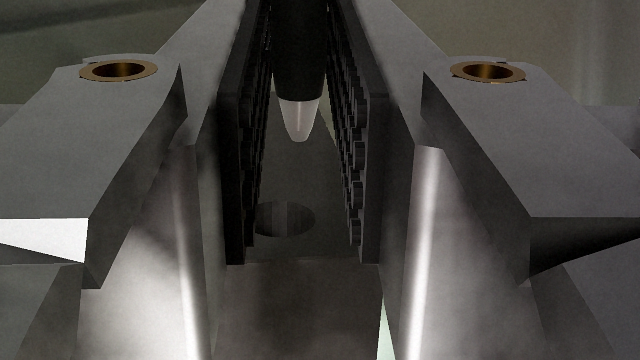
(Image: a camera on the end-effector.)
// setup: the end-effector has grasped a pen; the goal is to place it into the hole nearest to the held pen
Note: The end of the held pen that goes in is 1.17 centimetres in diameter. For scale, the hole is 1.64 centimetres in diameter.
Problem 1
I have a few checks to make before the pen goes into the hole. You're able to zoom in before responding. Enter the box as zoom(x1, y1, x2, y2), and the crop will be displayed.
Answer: zoom(140, 0, 450, 310)
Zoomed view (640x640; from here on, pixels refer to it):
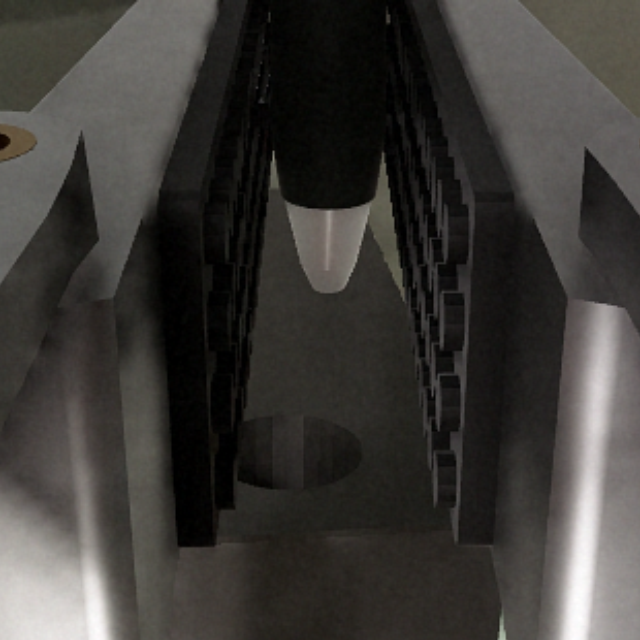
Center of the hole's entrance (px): x=287, y=450
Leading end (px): x=328, y=288
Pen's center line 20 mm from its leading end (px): x=328, y=97
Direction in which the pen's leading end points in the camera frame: [-0.01, 0.90, 0.43]
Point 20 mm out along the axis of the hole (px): x=288, y=278
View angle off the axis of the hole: 61 degrees
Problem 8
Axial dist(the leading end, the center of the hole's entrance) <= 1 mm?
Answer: No
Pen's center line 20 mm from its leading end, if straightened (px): x=332, y=97
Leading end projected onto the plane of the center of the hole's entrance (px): x=325, y=439
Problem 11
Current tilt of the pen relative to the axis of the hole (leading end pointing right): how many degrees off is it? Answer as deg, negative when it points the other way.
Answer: 1
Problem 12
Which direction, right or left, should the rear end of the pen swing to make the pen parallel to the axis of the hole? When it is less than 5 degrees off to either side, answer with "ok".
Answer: ok
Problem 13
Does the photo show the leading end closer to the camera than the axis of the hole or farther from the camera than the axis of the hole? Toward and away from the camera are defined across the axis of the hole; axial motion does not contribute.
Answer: Farther
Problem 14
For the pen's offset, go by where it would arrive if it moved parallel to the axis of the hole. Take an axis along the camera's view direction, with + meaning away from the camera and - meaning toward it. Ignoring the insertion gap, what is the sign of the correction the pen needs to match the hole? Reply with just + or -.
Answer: -
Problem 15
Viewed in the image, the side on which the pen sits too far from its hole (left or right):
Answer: Right
